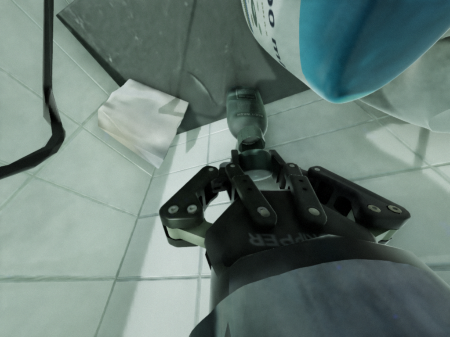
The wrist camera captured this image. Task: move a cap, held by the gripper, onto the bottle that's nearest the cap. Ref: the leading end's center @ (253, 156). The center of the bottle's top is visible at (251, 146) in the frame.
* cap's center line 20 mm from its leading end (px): (254, 172)
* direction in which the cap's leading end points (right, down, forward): [0.00, -0.90, 0.43]
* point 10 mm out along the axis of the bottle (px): (252, 152)
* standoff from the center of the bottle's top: 18.6 mm
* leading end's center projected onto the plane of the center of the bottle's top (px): (251, 145)
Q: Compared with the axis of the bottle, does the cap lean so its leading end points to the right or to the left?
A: right
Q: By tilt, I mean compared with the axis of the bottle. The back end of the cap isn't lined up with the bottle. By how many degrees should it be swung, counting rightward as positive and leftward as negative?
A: +4.3°
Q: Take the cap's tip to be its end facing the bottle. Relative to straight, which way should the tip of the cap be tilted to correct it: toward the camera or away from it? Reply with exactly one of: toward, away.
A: away
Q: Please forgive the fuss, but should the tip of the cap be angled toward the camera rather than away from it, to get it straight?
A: No
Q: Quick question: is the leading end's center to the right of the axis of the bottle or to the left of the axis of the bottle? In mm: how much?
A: left, 0.3 mm
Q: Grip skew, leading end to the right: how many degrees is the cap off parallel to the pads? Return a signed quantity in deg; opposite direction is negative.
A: -0.1
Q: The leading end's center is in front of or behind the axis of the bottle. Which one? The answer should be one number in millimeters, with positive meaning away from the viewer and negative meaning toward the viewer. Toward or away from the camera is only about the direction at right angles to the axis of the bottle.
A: -1.8
